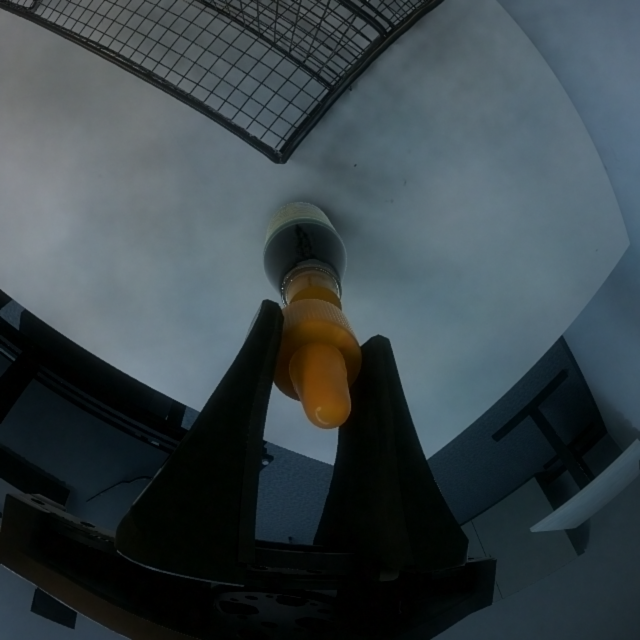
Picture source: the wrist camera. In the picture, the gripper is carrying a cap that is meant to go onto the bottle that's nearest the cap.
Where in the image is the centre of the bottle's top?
(315, 310)

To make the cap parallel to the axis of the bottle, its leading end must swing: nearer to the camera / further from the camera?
nearer

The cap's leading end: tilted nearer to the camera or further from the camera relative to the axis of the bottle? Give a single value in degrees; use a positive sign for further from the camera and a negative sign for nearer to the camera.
8.2

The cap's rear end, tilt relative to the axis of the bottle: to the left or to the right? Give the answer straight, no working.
right

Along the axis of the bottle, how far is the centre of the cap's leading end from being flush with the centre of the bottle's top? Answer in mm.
33 mm

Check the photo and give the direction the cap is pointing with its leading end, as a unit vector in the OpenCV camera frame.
[-0.14, -0.36, 0.92]

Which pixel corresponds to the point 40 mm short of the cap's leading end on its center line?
(327, 404)

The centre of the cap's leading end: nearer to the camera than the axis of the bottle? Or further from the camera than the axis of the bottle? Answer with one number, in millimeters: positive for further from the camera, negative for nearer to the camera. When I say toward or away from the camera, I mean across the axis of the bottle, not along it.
-7

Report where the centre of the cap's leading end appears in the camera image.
(309, 339)

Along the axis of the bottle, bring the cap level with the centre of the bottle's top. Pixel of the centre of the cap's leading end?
(303, 299)
